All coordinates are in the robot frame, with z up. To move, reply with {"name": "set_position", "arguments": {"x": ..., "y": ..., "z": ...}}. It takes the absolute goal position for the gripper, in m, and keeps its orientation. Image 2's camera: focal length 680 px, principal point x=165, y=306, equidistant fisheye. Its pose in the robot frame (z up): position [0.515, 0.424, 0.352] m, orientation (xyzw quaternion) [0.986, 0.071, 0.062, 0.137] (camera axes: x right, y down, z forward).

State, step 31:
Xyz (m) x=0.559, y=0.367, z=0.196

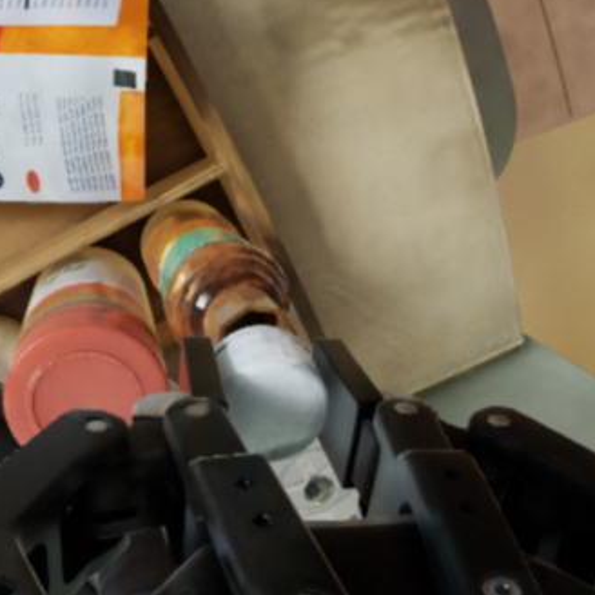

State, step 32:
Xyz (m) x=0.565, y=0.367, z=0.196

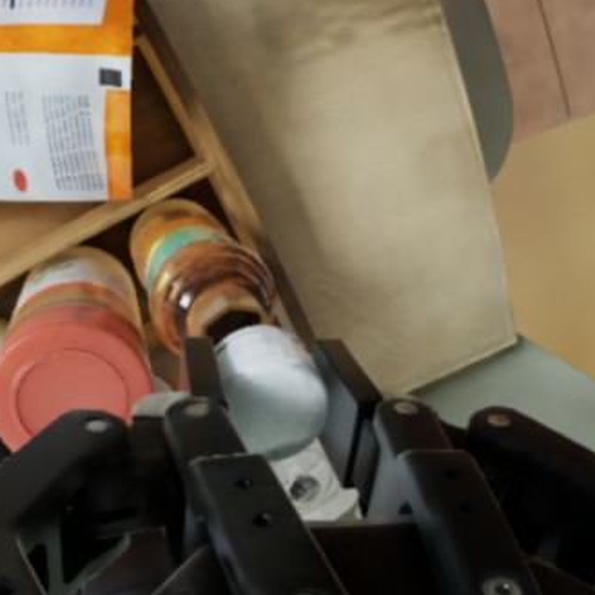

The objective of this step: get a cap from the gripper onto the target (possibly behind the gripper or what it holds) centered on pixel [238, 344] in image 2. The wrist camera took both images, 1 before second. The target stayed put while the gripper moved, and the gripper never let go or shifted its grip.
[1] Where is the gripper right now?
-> x=0.565, y=0.367, z=0.196
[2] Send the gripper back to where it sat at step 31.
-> {"name": "set_position", "arguments": {"x": 0.559, "y": 0.367, "z": 0.196}}
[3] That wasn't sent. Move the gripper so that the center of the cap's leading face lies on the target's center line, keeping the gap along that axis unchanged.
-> {"name": "set_position", "arguments": {"x": 0.563, "y": 0.370, "z": 0.196}}
